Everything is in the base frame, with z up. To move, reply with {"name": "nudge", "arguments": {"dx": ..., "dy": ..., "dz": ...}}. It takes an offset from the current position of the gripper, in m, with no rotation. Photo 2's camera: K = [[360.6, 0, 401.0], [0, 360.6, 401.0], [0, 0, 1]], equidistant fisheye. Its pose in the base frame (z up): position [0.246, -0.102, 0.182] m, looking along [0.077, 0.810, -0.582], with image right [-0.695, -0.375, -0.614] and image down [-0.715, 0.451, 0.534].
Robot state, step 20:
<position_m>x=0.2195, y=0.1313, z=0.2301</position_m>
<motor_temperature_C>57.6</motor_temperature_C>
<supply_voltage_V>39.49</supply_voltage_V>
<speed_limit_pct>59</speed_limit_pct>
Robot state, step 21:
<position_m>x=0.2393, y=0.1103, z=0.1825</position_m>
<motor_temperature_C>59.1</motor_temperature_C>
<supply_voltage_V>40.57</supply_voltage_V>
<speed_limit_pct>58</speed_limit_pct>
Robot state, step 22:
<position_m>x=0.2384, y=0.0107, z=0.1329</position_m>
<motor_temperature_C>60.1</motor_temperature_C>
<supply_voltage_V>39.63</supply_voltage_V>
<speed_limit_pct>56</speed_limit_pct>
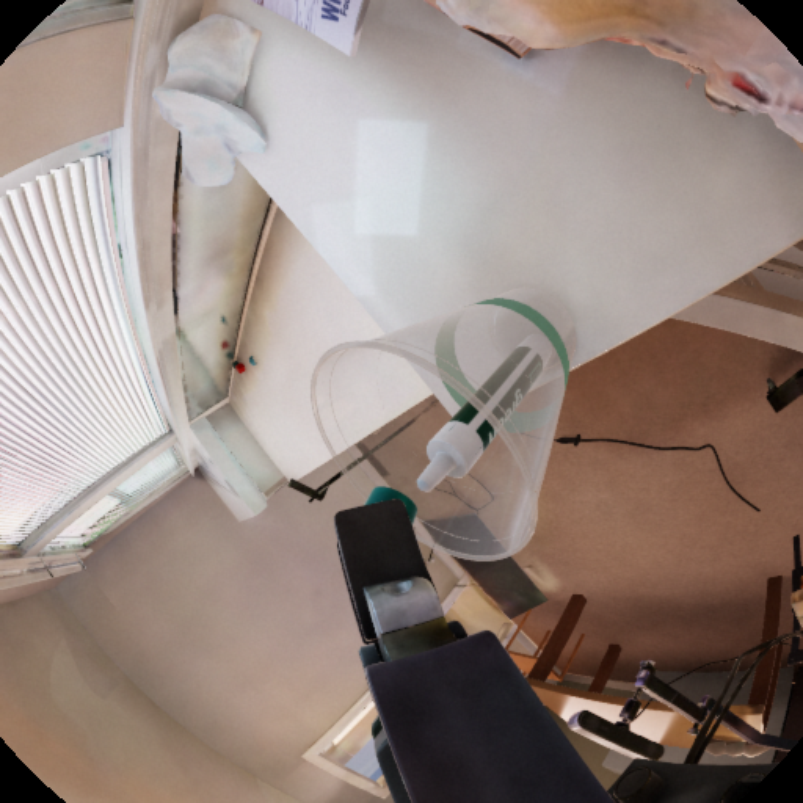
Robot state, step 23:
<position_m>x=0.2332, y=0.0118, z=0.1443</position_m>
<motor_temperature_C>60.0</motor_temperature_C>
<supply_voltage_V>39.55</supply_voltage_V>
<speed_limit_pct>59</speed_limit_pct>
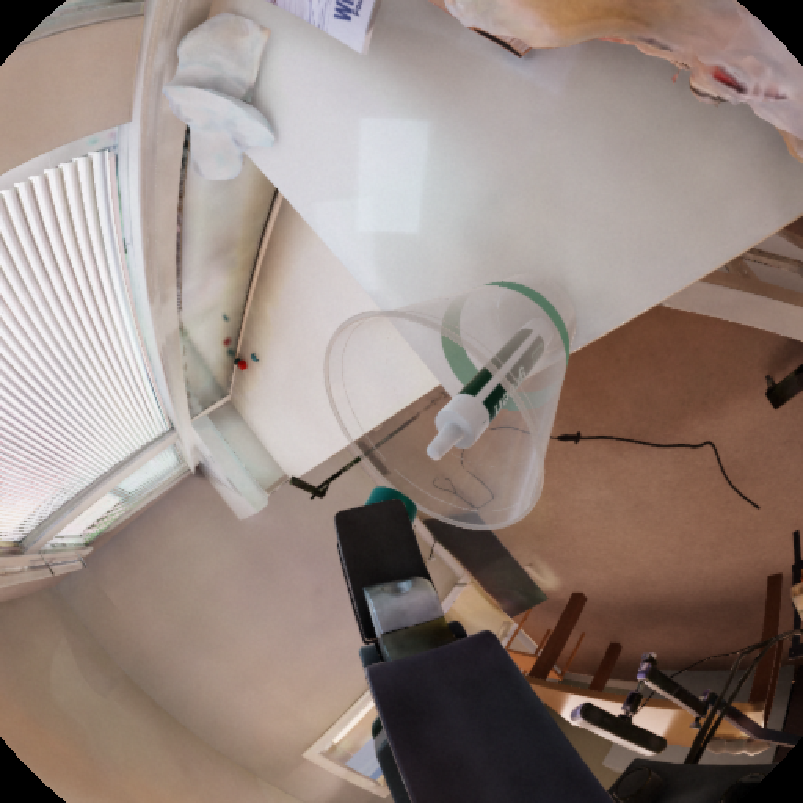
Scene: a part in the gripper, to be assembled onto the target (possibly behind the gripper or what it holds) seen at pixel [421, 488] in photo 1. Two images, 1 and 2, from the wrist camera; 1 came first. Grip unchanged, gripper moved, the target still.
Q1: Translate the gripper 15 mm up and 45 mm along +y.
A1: {"name": "nudge", "arguments": {"dx": 0.0000, "dy": 0.0450, "dz": 0.0150}}
